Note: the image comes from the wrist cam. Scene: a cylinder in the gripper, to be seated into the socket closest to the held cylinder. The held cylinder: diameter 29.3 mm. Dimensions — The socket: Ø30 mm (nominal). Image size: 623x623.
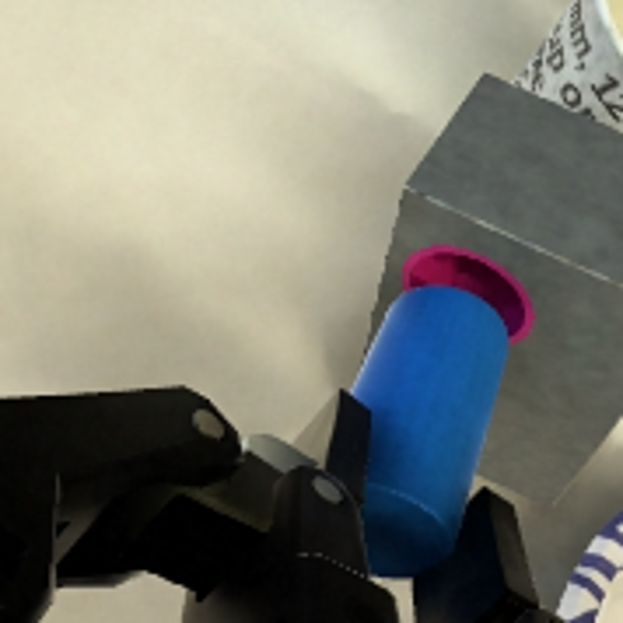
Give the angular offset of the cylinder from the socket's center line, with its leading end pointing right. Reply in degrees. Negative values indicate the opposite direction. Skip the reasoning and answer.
-6

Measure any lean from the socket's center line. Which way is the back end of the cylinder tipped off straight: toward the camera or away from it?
The back end is tipped toward the camera.

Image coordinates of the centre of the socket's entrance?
(466, 299)

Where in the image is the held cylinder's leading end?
(446, 333)

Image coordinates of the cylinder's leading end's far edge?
(426, 373)

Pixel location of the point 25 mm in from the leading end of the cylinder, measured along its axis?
(420, 406)

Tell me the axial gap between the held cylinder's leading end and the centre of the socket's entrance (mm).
11

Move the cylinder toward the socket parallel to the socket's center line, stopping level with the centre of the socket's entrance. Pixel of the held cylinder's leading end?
(466, 300)

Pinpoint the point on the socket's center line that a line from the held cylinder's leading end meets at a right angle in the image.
(447, 332)
